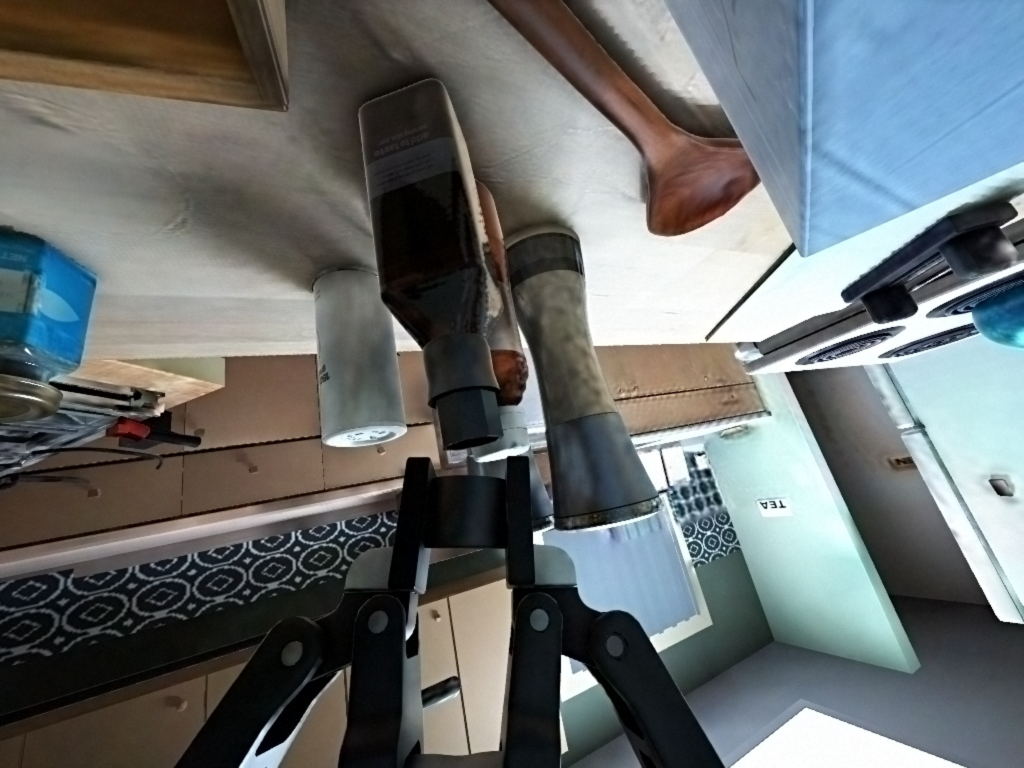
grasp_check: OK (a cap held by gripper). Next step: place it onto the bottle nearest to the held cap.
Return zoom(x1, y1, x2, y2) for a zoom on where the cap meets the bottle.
zoom(410, 410, 570, 570)
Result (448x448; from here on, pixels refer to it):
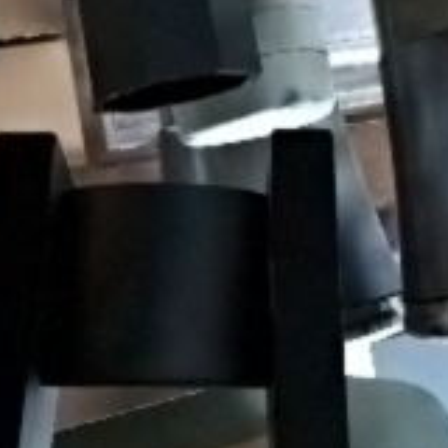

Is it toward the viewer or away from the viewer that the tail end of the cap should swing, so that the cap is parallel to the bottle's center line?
Away

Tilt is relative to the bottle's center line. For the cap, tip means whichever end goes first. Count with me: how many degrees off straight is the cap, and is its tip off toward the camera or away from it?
5 degrees, away from the camera.

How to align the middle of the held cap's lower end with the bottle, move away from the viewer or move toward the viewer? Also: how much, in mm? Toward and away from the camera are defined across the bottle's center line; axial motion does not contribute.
Toward, 1.6 mm

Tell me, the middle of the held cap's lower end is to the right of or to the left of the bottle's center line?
Left

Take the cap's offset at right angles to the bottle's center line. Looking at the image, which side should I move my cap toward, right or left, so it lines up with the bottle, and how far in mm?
Right, 3.1 mm
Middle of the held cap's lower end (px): [168, 200]
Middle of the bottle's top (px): [175, 93]
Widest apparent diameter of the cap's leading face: 220 px
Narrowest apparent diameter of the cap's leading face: 34 px
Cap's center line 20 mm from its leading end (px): [159, 384]
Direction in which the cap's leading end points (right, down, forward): [0.01, -0.92, 0.40]
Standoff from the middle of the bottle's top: 12.2 mm
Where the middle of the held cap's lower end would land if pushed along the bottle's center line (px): [151, 100]
